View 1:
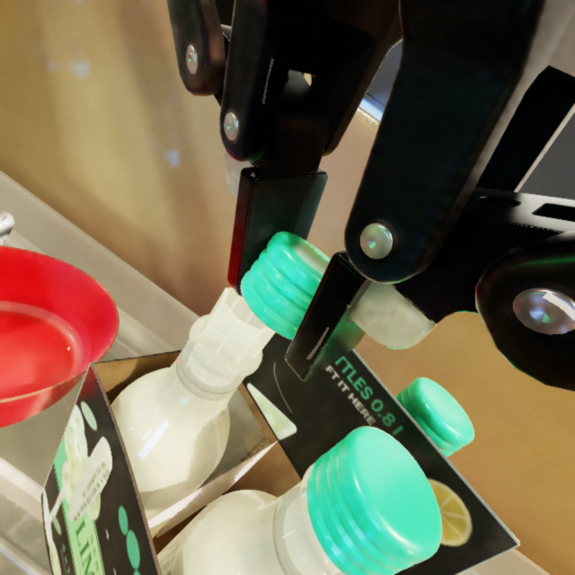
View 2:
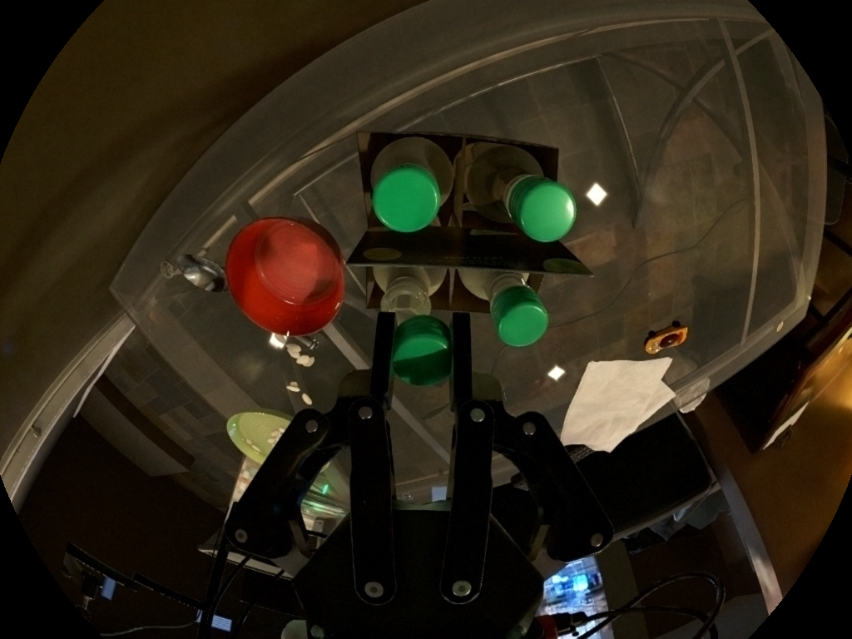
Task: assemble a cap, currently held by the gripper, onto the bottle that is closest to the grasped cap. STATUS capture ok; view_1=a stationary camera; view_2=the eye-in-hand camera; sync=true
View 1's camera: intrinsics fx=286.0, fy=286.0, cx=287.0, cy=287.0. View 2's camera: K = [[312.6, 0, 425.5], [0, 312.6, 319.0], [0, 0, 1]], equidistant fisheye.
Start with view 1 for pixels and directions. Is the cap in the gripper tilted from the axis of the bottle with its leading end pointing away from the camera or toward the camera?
toward

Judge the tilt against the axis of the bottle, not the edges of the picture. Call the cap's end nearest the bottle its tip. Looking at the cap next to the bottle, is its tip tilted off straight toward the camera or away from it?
Its tip is tilted off toward the camera.

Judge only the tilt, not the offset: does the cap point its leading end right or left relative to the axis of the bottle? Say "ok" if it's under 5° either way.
ok

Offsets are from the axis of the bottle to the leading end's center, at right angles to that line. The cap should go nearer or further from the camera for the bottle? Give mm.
Further, 5.8 mm.

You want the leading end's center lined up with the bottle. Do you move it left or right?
left

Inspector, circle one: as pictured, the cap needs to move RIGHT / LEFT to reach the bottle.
Left
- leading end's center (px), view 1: (279, 308)
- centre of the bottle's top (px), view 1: (251, 308)
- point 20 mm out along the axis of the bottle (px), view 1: (286, 257)
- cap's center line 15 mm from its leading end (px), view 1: (312, 267)
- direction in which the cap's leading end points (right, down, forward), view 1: [-0.58, 0.74, 0.34]
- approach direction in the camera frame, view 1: [-0.53, 0.74, 0.42]
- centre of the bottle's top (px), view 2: (404, 325)
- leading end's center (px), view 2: (422, 339)
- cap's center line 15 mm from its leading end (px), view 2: (422, 359)
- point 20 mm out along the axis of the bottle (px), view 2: (401, 353)
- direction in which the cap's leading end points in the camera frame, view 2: [-0.01, -0.47, 0.88]
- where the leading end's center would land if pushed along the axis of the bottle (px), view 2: (422, 328)
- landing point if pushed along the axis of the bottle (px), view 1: (263, 329)

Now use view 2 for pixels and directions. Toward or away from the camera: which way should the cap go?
Toward the camera

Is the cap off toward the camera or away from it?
away
